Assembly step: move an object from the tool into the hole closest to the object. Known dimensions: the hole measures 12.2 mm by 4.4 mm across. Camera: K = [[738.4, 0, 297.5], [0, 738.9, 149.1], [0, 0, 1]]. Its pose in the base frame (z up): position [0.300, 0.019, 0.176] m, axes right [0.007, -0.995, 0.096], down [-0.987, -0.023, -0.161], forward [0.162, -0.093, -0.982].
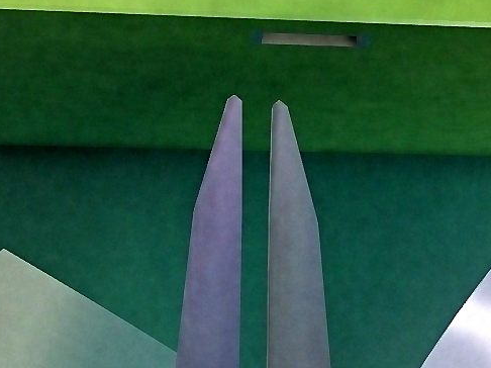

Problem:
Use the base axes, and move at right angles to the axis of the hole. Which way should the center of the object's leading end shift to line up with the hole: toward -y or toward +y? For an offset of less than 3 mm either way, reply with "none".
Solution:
-y
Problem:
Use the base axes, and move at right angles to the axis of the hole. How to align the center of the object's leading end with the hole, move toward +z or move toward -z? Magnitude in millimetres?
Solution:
2.4 mm -z
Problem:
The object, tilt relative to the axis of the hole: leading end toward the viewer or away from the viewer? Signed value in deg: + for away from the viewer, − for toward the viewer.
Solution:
+5
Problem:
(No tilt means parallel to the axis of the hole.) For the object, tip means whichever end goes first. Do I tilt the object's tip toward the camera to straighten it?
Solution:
Yes.
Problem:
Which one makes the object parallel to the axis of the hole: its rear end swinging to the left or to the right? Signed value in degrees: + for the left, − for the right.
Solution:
0
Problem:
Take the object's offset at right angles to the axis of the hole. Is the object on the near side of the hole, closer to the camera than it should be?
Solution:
Yes
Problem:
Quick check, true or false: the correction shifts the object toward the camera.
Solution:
False
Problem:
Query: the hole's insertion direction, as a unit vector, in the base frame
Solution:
[1.00, 0.00, 0.00]
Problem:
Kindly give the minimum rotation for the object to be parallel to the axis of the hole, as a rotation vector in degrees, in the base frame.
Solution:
[0, -5, 0]
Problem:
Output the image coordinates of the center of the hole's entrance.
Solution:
[311, 39]
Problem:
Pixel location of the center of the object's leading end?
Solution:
[256, 96]
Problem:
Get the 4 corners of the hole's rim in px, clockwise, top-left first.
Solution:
[262, 32], [362, 36], [356, 46], [261, 43]
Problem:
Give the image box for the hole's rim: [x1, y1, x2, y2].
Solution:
[261, 32, 362, 46]
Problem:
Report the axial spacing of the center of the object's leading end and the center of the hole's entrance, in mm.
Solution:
8.0
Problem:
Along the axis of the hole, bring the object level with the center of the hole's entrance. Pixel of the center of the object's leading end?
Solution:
[257, 31]
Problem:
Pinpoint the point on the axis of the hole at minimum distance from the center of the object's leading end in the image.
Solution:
[310, 102]
